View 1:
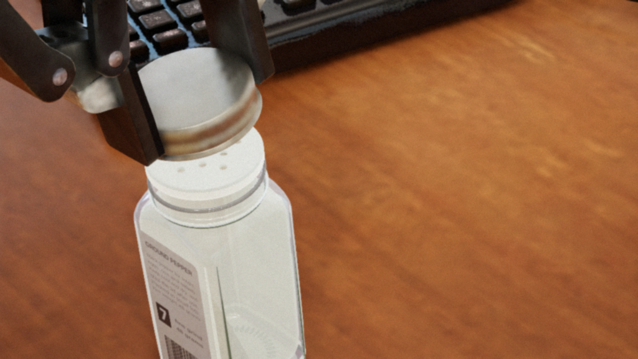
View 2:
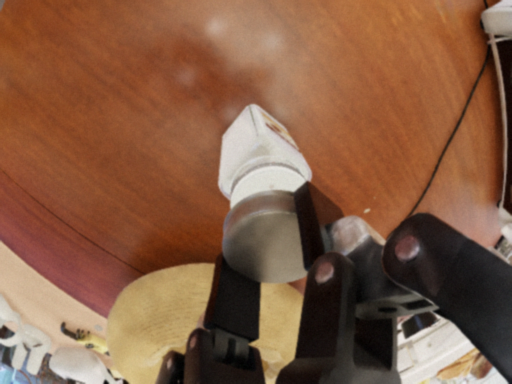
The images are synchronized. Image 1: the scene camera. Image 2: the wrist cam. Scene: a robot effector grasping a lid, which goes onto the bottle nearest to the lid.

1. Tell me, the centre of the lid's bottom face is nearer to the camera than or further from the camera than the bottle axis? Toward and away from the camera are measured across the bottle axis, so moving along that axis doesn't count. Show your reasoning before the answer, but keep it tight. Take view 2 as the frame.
View 2: leading end at (275, 232), bottle at (272, 208)
View 1: leading end at (194, 116), bottle at (203, 149)
Let g be the gap along the axis, d the offset away from view 2's camera, and s the offset to the right in view 2
s ≈ -1.3 mm
In view 2 it looks 10.6 mm out along the axis: 0.61 g + 0.79 d + 0.01 s = 10.6
In view 1 it looks 11.0 mm out along the axis: 0.78 g - 0.63 d = 11.0
Solving: g = 15.4 mm, d = 1.6 mm
Answer: further
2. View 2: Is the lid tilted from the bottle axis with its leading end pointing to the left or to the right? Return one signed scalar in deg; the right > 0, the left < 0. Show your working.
Leading end at (275, 232)
10 mm back along its center line: (276, 249)
If it were straight, that would be at (279, 249)
The difference has a component of 3.0 px to the left
At about 2.51 px/mm, that's 3.0 / 2.51 = 1.2 mm
Its rear end leans asin(1.2 / 10) = 7° that way, so its leading end points to the right
Answer: +7
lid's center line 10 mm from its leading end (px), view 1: (186, 92)
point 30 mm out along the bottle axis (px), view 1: (192, 76)
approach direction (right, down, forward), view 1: [0.06, 0.76, 0.65]
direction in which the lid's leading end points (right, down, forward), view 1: [0.18, 0.74, 0.65]
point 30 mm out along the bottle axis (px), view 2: (283, 254)
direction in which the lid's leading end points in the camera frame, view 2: [0.03, -0.55, 0.84]
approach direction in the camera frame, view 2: [-0.09, -0.54, 0.84]
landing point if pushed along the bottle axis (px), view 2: (270, 211)
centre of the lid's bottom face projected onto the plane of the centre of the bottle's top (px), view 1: (199, 153)
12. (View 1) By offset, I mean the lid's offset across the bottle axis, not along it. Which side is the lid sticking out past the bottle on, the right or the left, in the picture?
left
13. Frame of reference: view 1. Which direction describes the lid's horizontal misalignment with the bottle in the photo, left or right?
Left
